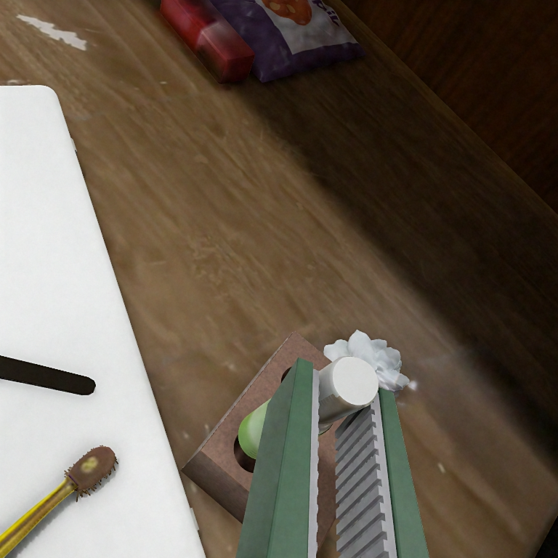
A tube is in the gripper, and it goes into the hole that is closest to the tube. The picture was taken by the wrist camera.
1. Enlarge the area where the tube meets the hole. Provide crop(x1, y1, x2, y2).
crop(190, 380, 310, 500)
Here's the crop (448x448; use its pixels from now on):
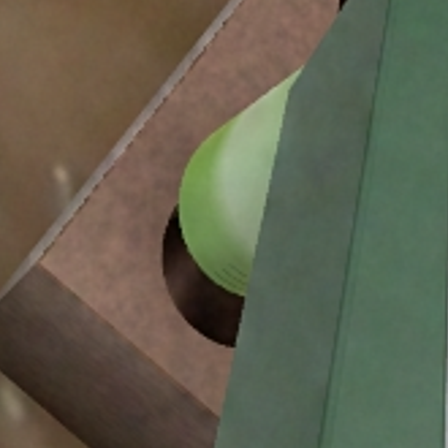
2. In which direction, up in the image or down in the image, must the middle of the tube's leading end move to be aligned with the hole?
Down
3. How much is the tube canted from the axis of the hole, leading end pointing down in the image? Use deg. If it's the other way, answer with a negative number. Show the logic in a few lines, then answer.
Leading end at (258, 209)
10 mm back along its center line: (286, 193)
If it were straight, that would be at (287, 186)
The difference has a component of 6.2 px down in the image
At about 9.53 px/mm, that's 6.2 / 9.53 = 0.7 mm
Its back end leans asin(0.7 / 10) = 4° that way, so its leading end points up in the image
Answer: -4
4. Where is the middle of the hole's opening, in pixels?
(248, 256)
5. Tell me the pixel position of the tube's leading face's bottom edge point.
(255, 301)
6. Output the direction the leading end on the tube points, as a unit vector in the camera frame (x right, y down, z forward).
[-0.33, 0.44, 0.83]
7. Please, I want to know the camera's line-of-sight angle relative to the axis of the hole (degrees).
21°
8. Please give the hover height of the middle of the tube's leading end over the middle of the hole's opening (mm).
16.9 mm
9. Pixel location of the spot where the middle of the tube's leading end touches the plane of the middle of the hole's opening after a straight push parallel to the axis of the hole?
(214, 244)
